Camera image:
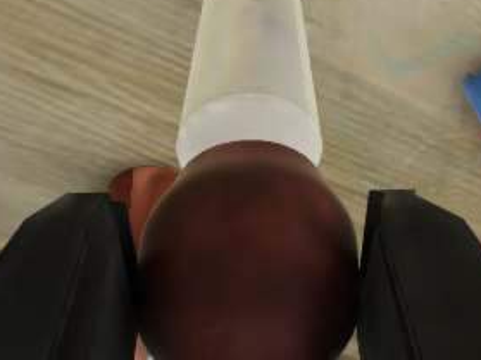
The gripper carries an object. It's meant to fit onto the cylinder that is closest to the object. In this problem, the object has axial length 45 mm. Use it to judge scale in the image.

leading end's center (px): (250, 195)
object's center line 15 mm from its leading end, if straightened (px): (249, 278)

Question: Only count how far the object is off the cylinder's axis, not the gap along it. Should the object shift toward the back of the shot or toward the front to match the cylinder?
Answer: Toward the back

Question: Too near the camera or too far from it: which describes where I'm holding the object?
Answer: Too near the camera.
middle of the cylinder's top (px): (249, 154)

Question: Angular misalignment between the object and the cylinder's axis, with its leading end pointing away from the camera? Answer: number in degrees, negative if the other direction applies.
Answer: -1
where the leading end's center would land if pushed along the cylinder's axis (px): (251, 129)
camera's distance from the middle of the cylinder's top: 10.7 cm
